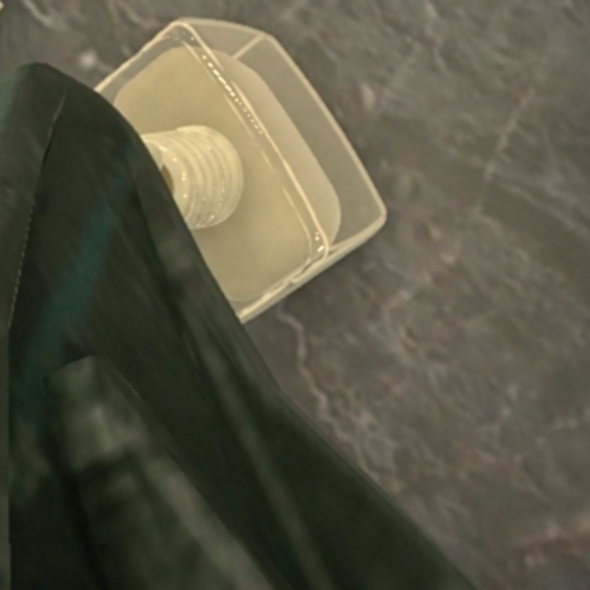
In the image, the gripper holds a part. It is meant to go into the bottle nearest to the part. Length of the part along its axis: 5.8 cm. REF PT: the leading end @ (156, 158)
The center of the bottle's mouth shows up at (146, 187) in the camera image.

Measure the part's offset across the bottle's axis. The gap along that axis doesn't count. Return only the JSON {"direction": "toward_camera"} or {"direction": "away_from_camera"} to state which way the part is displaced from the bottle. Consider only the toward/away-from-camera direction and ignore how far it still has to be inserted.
{"direction": "toward_camera"}

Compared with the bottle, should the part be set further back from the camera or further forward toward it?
Further back

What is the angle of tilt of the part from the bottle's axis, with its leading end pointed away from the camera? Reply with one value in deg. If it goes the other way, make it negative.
+5
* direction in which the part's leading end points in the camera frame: [0.36, -0.21, 0.91]
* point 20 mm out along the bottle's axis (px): (62, 199)
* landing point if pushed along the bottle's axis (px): (169, 156)
